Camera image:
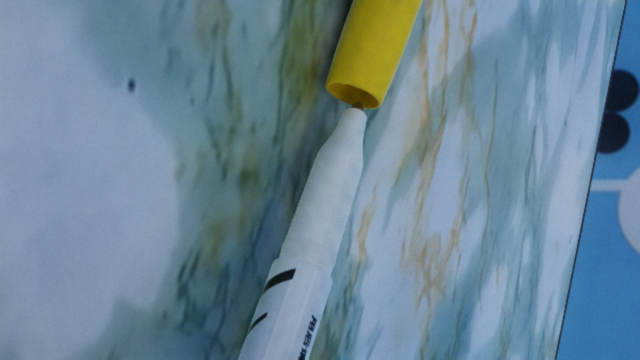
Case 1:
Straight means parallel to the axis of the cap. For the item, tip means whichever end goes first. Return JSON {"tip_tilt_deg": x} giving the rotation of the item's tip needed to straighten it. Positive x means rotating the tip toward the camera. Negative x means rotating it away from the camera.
{"tip_tilt_deg": 11}
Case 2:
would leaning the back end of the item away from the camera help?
yes
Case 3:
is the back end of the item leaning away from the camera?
no
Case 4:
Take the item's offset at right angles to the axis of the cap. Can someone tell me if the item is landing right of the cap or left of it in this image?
It's landing right of it.
